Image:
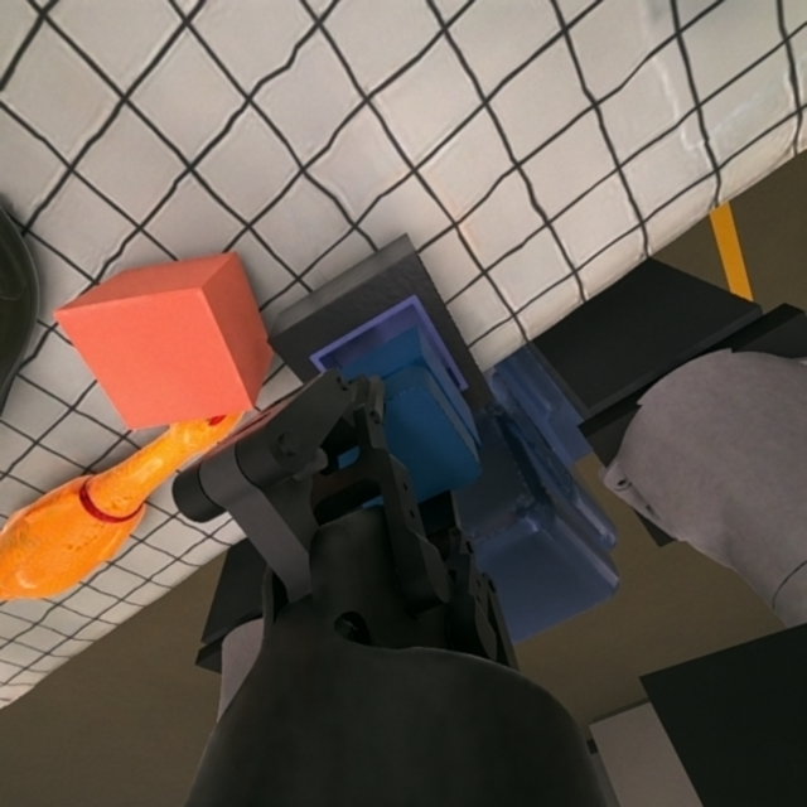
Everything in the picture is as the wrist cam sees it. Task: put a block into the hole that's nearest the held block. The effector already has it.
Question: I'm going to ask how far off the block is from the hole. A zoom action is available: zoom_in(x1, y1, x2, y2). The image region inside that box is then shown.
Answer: zoom_in(250, 290, 550, 590)
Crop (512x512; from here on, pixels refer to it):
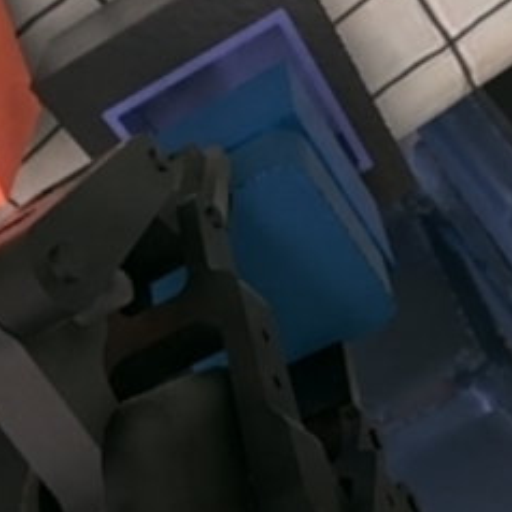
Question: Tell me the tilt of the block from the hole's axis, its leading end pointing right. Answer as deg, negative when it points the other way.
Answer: 3.7
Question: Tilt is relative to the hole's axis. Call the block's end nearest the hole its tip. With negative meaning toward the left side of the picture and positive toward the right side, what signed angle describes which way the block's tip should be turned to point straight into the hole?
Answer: -3.7°
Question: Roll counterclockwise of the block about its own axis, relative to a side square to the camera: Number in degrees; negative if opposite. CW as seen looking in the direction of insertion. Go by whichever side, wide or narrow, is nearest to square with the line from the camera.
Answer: 30.3
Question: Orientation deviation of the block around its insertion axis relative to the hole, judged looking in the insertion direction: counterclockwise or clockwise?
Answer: counterclockwise
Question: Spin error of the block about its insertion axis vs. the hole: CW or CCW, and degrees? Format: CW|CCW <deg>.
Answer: CCW 1.6
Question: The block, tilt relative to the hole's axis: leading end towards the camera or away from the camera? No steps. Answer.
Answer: away
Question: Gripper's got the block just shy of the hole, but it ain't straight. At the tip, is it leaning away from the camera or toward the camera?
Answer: Away
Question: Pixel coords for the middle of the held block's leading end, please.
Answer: (252, 179)
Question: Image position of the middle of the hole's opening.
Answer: (243, 141)
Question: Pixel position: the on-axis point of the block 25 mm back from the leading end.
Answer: (253, 221)
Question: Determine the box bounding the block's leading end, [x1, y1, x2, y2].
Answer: [121, 57, 376, 280]
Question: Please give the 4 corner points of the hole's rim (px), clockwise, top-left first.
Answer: (115, 117), (278, 22), (360, 163), (214, 239)
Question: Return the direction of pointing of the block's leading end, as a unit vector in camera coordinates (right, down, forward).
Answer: [-0.03, -0.52, 0.85]
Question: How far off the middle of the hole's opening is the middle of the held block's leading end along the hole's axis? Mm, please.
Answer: 24.7 mm
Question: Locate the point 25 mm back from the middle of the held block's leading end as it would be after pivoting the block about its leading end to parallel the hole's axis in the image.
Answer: (259, 224)
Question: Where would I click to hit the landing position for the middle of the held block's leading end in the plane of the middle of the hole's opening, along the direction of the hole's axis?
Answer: (246, 142)
